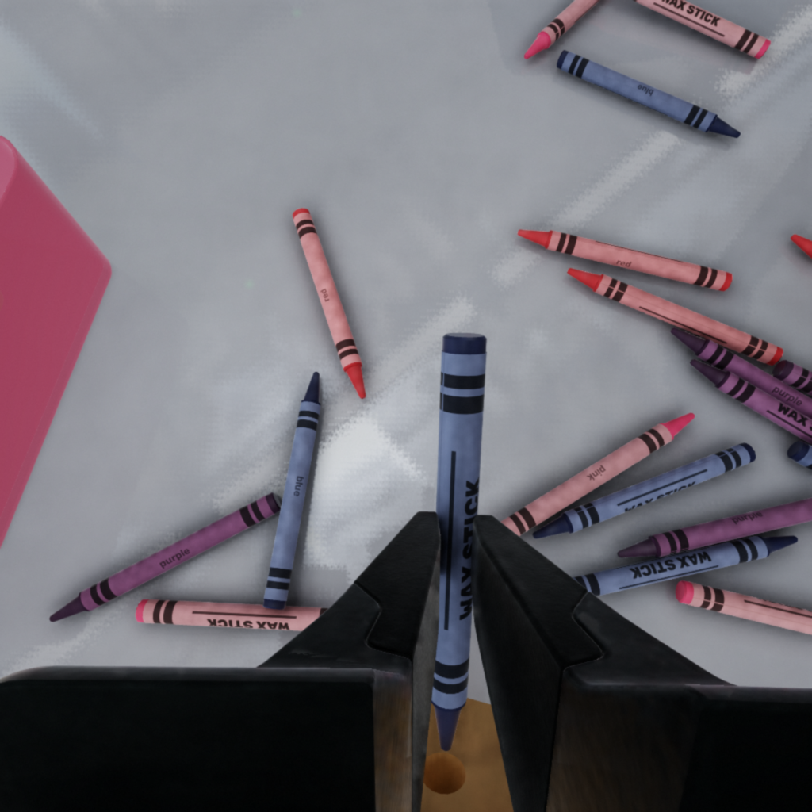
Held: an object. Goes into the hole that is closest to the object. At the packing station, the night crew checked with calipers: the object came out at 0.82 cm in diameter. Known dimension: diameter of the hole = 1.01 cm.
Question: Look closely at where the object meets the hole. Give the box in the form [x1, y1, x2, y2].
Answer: [330, 572, 570, 812]
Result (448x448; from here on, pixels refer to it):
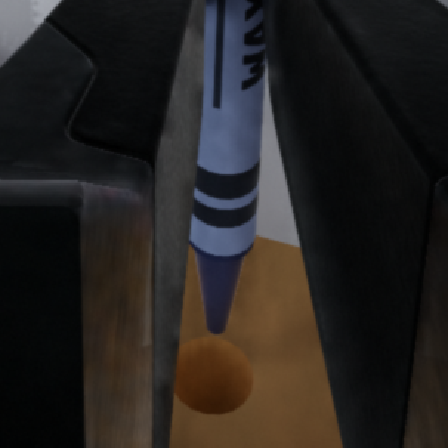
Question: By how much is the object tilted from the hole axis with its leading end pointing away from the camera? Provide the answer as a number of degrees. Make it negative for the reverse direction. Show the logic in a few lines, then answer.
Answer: If it were straight, the object would be seen about 43° from end-on
It's seen about 43° from end-on
Its tail end leans 43 - 43 = 0°
Final answer: 0
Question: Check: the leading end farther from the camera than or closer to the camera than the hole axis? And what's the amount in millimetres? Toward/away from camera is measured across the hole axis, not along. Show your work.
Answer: Leading end at (216, 328), hole at (211, 374)
Gap along the axis ≈ 4.3 mm
Pushed straight in, it lands at (215, 356)
Its miss has a component of 18.1 px farther from the camera
Scale that way ≈ 7.43 px/mm
Offset = 18.1 / 7.43 = 2.4 mm
Final answer: farther, 2.4 mm
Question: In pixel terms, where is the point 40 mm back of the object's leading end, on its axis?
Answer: (229, 36)
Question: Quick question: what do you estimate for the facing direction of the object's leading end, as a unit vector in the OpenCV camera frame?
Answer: [-0.02, 0.97, 0.25]
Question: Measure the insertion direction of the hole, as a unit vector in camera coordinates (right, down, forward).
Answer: [-0.02, 0.97, 0.25]
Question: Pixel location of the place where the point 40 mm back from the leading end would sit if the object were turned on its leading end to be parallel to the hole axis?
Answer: (229, 37)
